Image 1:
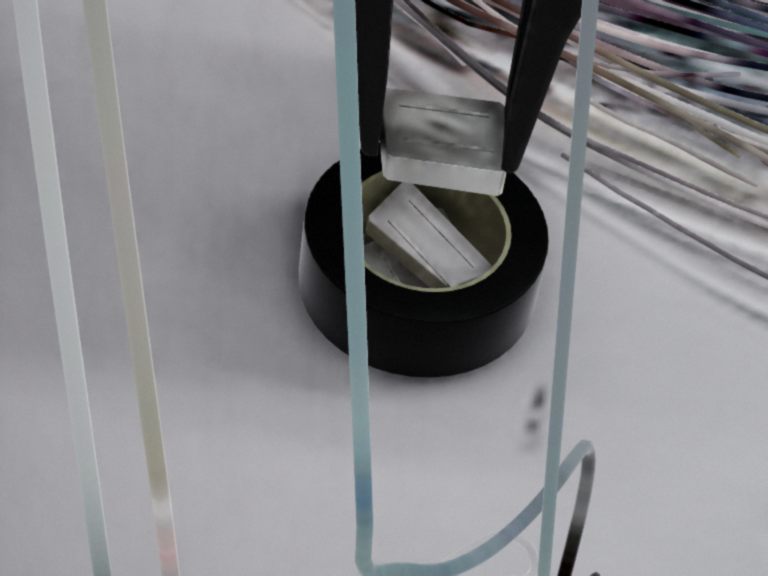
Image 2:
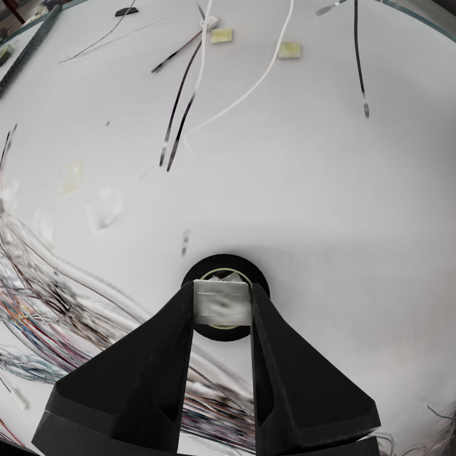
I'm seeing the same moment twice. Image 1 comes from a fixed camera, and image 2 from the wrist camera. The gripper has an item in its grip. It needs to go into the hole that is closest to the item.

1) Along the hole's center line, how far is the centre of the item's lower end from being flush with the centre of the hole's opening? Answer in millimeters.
29.7 mm
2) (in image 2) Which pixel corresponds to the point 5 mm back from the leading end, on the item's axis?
(222, 302)
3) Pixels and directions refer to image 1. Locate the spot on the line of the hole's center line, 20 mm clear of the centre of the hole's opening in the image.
(437, 167)
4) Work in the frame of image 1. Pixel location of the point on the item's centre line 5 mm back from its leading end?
(440, 139)
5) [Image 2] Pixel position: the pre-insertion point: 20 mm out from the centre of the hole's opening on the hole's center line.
(223, 306)
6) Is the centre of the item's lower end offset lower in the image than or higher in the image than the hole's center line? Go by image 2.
higher
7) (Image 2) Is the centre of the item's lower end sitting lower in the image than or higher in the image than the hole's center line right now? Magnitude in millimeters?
higher, 5.2 mm
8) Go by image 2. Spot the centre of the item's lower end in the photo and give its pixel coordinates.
(223, 300)
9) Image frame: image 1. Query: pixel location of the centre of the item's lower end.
(438, 154)
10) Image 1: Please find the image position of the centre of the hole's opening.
(427, 226)
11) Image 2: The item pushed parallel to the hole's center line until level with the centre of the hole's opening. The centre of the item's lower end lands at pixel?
(225, 291)
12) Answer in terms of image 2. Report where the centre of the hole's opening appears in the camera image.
(224, 299)
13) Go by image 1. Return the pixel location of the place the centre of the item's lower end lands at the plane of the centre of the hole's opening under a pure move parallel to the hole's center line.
(423, 242)
